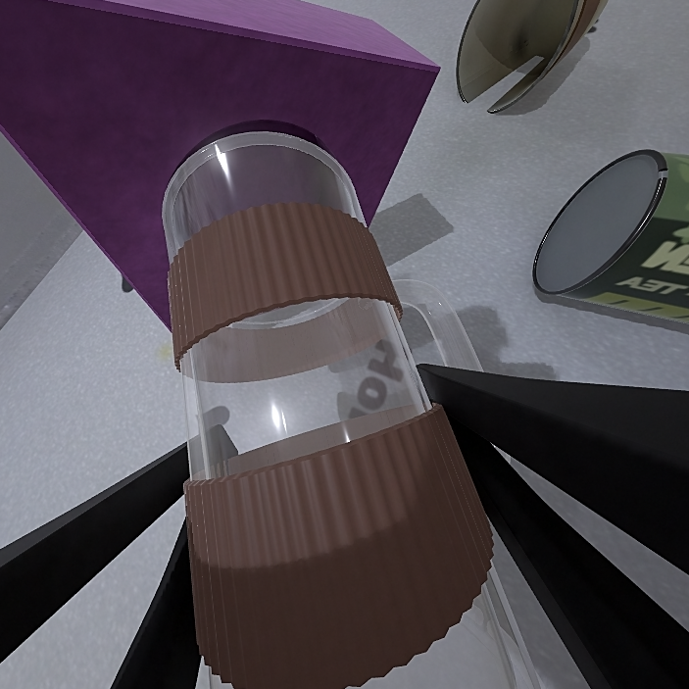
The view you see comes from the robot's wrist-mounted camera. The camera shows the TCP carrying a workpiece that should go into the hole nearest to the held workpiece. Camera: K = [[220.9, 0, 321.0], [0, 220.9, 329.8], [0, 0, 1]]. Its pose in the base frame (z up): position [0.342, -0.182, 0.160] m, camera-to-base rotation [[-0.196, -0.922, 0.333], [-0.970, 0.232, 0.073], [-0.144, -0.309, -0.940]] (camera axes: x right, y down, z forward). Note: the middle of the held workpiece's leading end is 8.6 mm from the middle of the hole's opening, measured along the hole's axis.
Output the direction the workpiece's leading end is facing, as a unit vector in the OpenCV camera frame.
[-0.26, -0.90, 0.34]
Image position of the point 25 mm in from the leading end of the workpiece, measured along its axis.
(284, 289)
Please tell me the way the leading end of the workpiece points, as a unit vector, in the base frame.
[1.00, 0.07, -0.01]
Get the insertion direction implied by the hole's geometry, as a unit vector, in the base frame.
[0.97, 0.26, 0.00]
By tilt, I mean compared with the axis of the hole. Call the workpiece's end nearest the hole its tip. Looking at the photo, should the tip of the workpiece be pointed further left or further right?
It should be pointed further left.
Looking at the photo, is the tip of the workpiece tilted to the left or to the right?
To the right.
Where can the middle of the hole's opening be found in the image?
(269, 232)
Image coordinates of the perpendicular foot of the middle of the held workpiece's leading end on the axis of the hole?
(276, 245)
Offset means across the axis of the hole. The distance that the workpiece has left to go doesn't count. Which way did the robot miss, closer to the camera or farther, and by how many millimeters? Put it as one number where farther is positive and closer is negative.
-5 mm
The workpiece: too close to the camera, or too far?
Too close
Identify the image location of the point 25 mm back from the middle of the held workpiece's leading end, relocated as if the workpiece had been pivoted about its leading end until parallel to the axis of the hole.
(296, 284)
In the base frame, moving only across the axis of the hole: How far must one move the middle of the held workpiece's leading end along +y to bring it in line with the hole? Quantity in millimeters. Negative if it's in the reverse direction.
0
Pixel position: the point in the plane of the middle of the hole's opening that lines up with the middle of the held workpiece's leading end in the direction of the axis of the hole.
(264, 223)
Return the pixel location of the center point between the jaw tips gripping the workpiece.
(319, 412)
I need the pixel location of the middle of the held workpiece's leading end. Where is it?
(271, 237)
